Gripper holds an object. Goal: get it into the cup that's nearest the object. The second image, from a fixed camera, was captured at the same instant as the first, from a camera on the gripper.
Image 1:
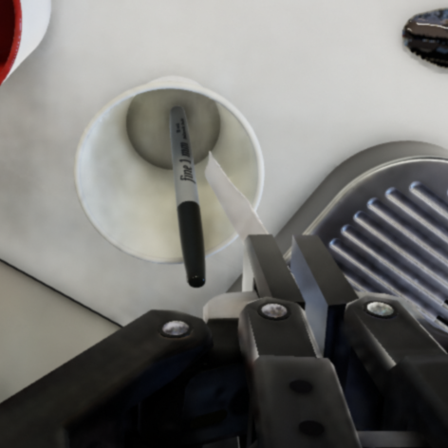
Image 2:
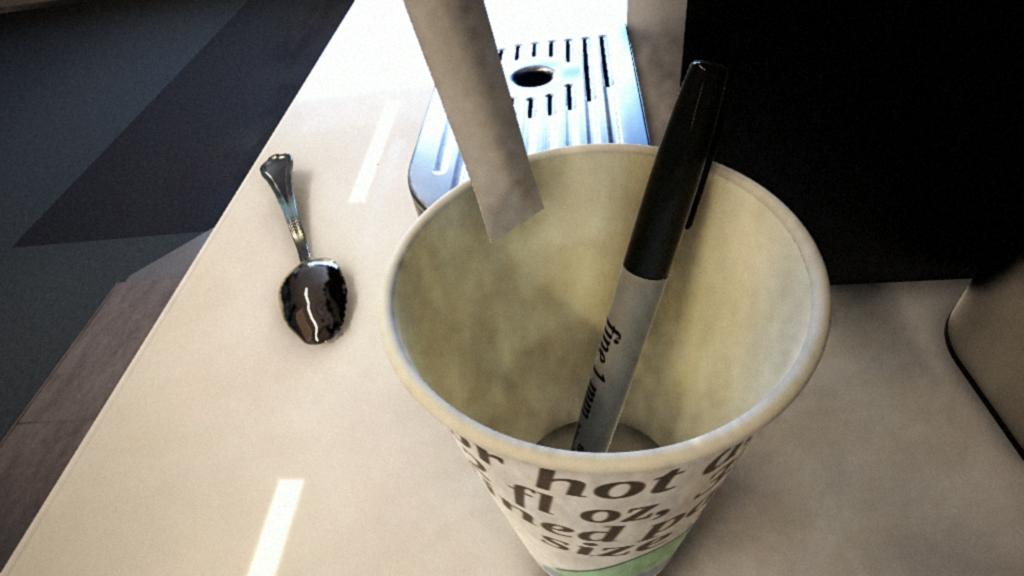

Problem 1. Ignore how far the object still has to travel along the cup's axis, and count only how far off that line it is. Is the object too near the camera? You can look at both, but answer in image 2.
No
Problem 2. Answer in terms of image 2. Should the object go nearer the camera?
Yes
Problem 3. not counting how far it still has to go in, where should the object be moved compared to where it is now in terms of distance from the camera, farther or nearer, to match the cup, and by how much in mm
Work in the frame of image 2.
nearer, 13.4 mm
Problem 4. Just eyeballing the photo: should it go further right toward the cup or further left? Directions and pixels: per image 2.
It should go further right.
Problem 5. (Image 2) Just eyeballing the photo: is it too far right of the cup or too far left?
It's too far left.
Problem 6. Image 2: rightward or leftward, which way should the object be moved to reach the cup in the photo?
rightward
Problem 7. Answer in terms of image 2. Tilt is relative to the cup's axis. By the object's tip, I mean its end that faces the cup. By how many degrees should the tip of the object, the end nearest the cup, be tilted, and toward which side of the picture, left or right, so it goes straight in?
7° to the left
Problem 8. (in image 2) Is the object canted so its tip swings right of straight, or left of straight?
Right
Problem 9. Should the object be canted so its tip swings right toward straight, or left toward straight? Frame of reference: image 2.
Left
